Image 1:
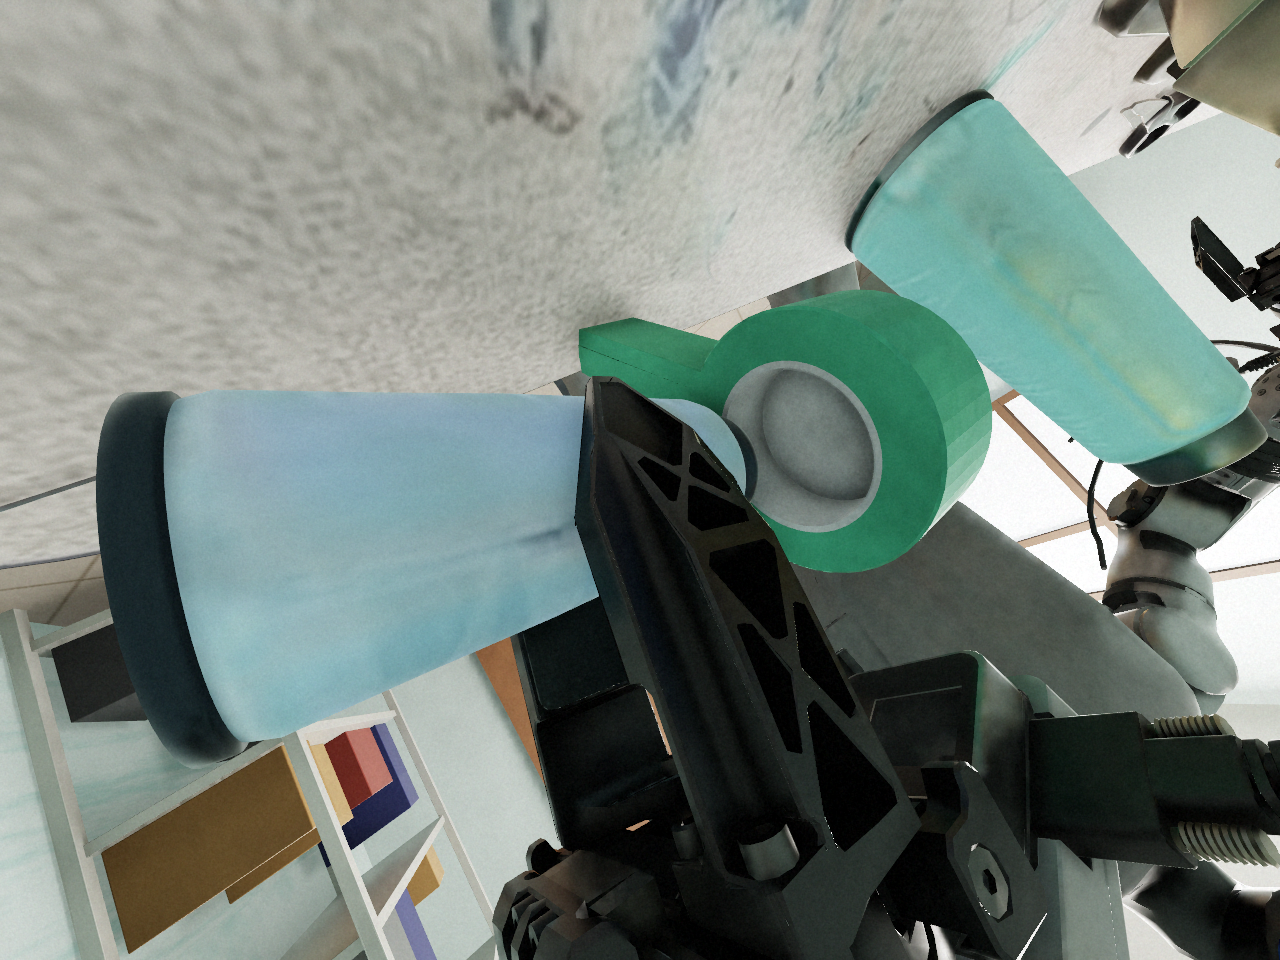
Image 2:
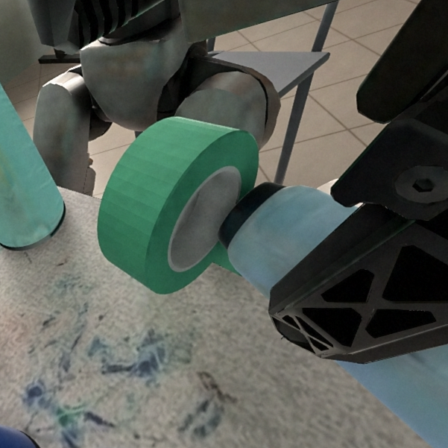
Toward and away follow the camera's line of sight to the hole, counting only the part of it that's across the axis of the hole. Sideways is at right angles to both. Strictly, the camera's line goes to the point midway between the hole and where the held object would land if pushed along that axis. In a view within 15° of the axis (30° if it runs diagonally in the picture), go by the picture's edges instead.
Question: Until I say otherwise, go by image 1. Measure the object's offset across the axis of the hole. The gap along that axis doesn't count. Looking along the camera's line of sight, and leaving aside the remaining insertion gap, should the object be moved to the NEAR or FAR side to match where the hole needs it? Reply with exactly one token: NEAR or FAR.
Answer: NEAR

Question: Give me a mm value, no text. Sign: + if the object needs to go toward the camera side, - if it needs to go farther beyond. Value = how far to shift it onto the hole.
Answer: 21.0

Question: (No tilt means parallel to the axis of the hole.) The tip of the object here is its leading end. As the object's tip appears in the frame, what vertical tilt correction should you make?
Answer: Tip tilted up

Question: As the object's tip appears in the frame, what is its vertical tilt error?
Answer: Tip tilted down

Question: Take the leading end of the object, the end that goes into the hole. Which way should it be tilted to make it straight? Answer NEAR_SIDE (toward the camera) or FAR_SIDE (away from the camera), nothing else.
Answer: NEAR_SIDE

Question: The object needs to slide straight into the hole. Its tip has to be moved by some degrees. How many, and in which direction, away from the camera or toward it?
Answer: 4 degrees, toward the camera.
